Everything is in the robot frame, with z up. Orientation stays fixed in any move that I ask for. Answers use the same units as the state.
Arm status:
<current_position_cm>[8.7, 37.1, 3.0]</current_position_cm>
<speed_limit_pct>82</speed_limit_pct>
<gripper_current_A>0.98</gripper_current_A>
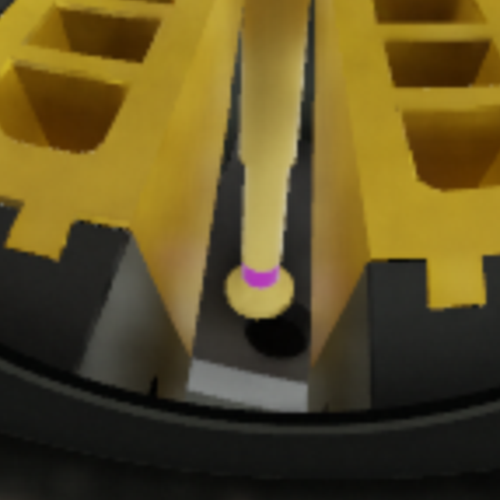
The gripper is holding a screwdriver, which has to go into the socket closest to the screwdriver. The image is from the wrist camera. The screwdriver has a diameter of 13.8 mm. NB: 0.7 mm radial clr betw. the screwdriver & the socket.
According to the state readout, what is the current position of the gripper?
[8.7, 37.1, 3.0]
